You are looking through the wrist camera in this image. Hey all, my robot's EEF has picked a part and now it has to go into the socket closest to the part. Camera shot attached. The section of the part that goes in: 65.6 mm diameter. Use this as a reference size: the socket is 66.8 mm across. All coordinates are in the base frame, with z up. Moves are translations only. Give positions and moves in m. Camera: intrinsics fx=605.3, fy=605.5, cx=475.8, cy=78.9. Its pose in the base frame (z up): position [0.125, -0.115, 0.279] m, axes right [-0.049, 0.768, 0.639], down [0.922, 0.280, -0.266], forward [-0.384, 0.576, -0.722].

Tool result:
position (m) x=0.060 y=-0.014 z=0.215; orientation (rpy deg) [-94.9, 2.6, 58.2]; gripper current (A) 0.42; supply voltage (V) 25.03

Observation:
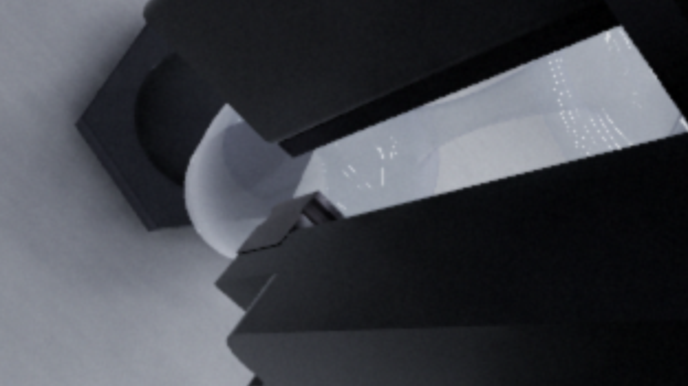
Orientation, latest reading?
[-94.9, 2.6, 58.2]
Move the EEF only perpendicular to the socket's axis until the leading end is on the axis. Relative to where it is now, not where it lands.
x=-0.027 y=-0.021 z=0.000
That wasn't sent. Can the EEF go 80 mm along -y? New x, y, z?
x=0.060 y=-0.094 z=0.215
